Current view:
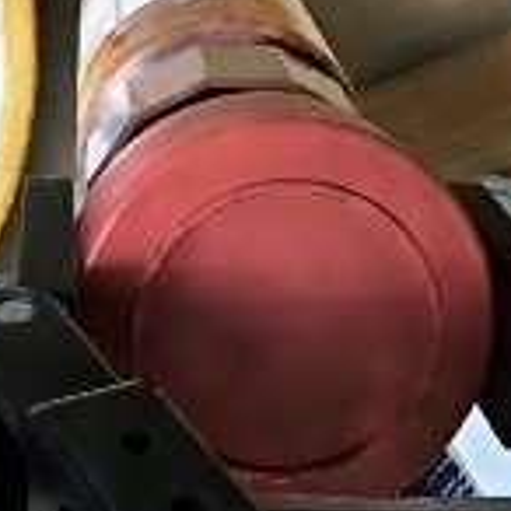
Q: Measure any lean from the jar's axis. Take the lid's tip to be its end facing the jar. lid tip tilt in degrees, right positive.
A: -5
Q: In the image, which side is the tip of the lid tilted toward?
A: Left
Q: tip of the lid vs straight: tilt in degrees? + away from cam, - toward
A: +13°
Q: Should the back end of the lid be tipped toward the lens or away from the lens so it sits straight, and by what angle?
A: Away from the lens, 13°
